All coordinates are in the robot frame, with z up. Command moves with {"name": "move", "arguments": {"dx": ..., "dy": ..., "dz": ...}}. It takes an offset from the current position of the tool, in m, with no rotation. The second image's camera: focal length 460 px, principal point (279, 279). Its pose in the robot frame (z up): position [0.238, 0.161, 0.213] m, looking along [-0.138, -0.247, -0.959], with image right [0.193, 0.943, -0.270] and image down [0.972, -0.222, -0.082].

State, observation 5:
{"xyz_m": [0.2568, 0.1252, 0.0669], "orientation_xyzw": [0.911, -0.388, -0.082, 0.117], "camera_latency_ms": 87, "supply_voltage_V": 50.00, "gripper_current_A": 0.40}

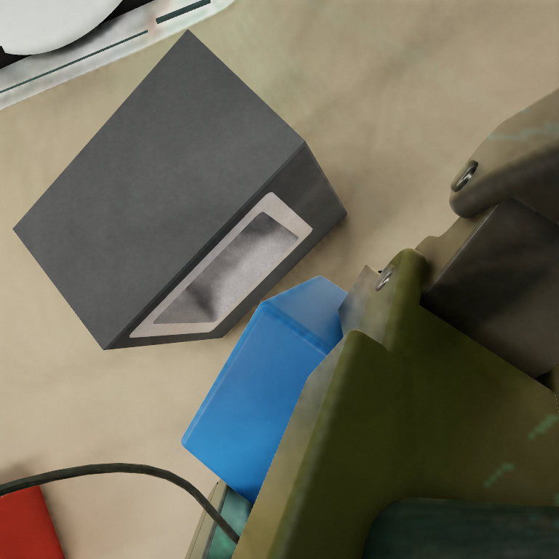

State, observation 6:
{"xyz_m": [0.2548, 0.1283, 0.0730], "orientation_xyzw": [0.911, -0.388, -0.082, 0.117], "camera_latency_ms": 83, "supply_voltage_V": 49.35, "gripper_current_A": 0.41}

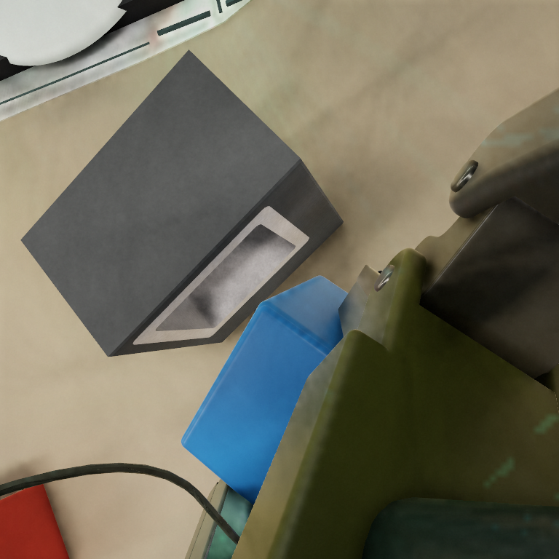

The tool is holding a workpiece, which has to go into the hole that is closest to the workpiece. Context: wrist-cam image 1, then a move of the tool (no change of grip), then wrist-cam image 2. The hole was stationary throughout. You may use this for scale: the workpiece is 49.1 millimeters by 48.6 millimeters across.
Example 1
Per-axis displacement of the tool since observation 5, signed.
[-0.0020, 0.0031, 0.0061]

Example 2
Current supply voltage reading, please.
49.35 V
